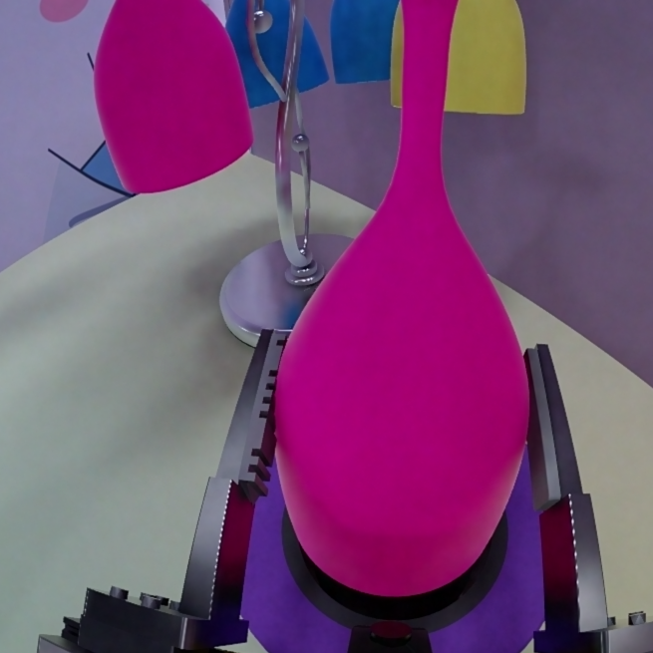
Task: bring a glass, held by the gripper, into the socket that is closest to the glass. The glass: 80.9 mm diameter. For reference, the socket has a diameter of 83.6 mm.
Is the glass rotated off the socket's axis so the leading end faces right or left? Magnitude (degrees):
0°
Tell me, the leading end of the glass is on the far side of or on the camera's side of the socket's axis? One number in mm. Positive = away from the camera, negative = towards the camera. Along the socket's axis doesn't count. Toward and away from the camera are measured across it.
4.6
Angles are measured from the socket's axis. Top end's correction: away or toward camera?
toward
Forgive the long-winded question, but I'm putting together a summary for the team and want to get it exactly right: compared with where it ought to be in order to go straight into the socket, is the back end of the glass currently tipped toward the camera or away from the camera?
Away
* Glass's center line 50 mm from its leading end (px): (400, 414)
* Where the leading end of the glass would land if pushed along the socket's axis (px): (392, 513)
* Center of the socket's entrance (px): (395, 523)
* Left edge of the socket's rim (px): (299, 513)
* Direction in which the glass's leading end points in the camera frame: [-0.03, 0.72, 0.69]
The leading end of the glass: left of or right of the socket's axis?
Left
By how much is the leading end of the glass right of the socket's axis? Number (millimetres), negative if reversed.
-1.7
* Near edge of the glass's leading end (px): (385, 596)
